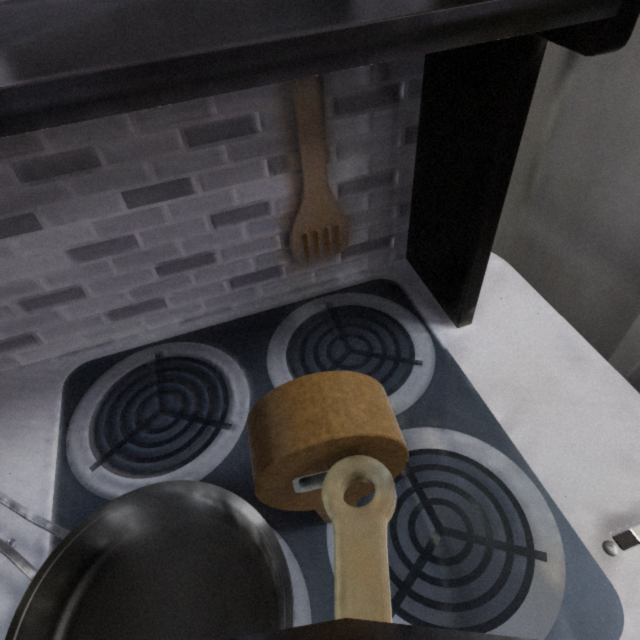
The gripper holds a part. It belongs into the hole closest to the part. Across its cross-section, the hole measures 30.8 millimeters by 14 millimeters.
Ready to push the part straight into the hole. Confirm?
No. Tilt the part's back end 14.1° to the right and 2.6° further from the camera, pivoting on its leading end. Roll it 6.8° clockwise, as seen from its back end. Shift the part 11.7 mm to the left and 20.2 mm further from the camera. Then guide it straight in.
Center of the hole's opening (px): (333, 477)
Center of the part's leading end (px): (358, 459)
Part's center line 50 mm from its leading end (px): (362, 606)
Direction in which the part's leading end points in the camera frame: [0.03, -0.72, 0.69]
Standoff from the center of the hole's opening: 4.4 mm
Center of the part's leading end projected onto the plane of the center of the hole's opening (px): (355, 449)
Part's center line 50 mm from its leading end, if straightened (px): (401, 602)
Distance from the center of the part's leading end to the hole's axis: 23.4 mm
